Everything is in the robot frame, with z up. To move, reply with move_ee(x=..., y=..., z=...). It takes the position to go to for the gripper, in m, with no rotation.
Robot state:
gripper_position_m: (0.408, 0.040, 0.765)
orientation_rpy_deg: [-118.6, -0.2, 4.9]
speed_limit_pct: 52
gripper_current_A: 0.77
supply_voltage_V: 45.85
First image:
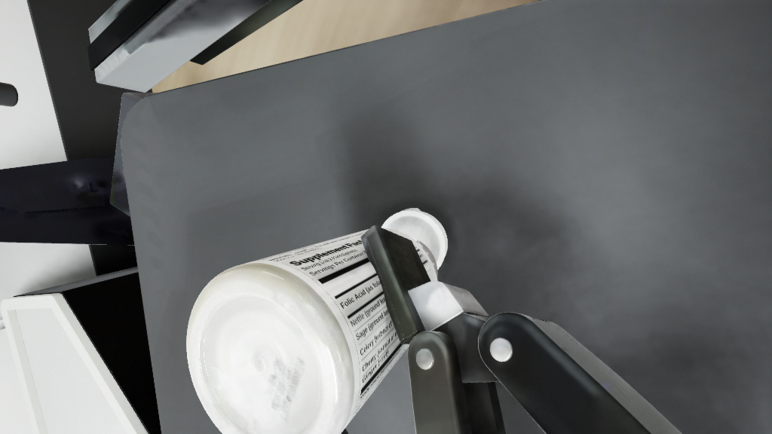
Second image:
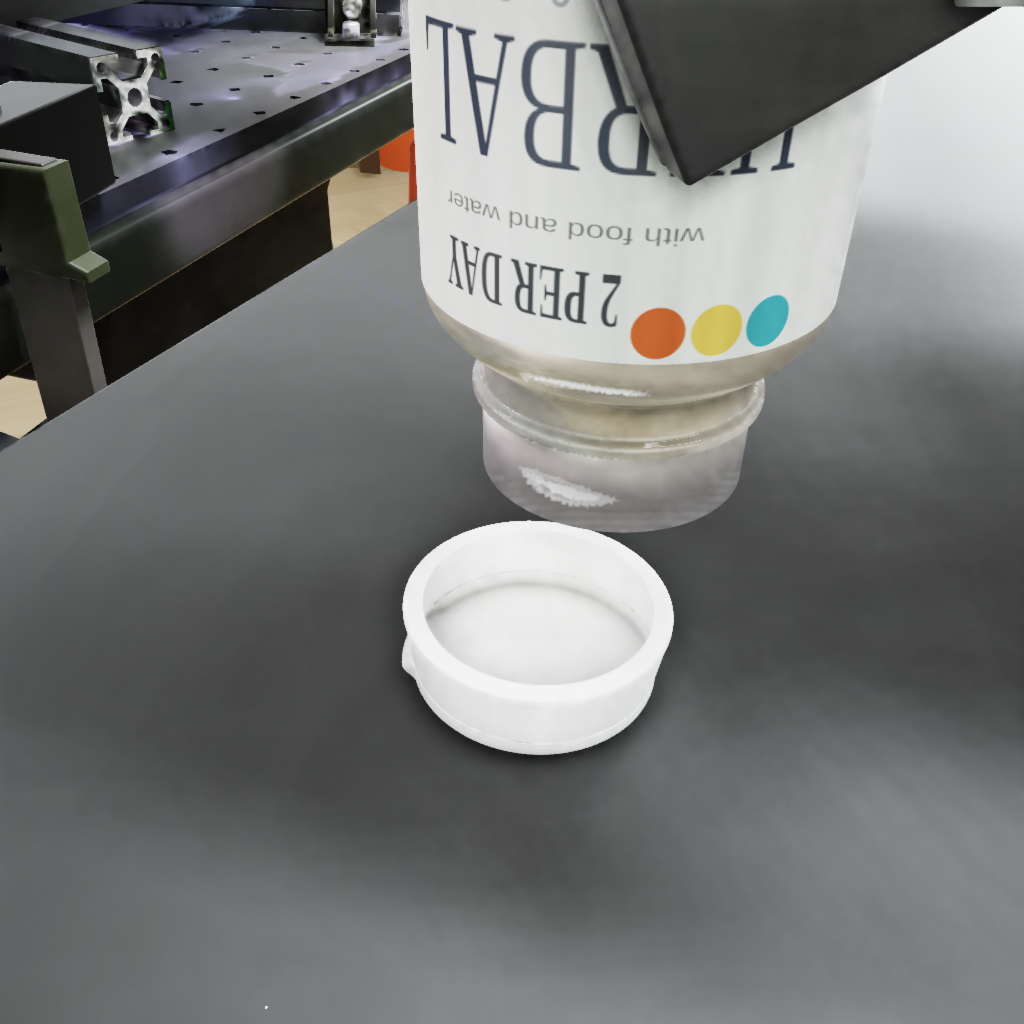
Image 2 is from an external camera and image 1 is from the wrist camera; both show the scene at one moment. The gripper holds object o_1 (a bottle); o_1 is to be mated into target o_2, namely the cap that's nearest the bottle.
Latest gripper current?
0.77 A

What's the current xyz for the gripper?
(0.408, 0.040, 0.765)

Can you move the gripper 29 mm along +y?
move_ee(x=0.408, y=0.069, z=0.765)

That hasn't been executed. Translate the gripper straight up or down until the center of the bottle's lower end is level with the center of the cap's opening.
move_ee(x=0.408, y=0.040, z=0.739)
